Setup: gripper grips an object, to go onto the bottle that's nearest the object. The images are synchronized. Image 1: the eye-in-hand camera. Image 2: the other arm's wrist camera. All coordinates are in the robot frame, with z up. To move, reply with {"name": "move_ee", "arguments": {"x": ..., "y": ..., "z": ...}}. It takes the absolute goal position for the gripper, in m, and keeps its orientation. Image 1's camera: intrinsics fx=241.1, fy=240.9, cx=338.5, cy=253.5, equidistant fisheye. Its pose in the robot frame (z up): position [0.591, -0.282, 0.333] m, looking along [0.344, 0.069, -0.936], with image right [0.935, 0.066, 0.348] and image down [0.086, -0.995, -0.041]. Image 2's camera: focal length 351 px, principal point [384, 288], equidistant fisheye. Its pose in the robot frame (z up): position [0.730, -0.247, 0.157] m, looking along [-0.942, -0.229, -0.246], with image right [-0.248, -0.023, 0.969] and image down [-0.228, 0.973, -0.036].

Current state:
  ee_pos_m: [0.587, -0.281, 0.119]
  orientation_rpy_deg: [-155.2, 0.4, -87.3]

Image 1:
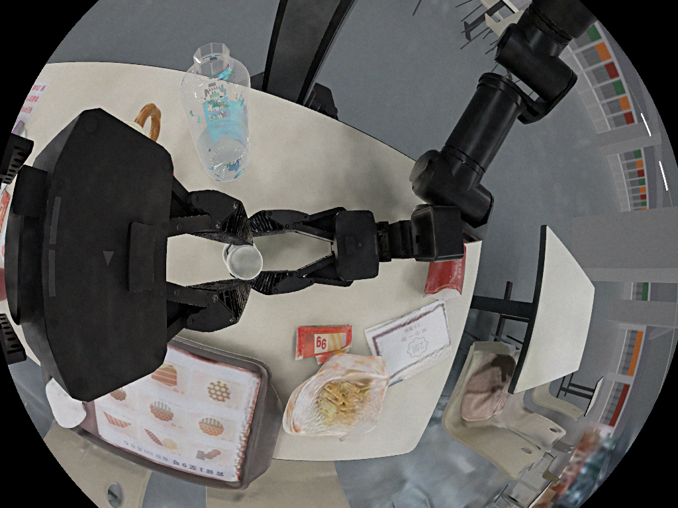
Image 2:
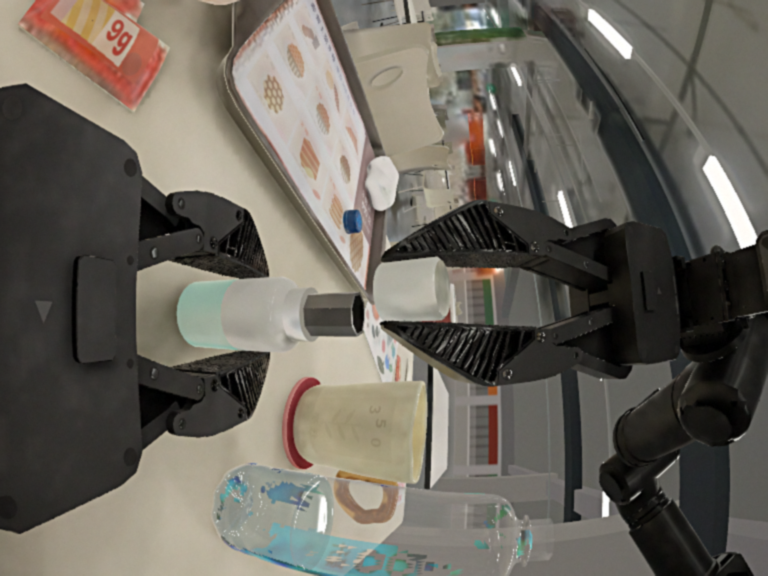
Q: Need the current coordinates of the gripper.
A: [0.587, -0.281, 0.119]
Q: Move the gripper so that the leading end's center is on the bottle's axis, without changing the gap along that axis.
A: {"name": "move_ee", "arguments": {"x": 0.582, "y": -0.272, "z": 0.119}}
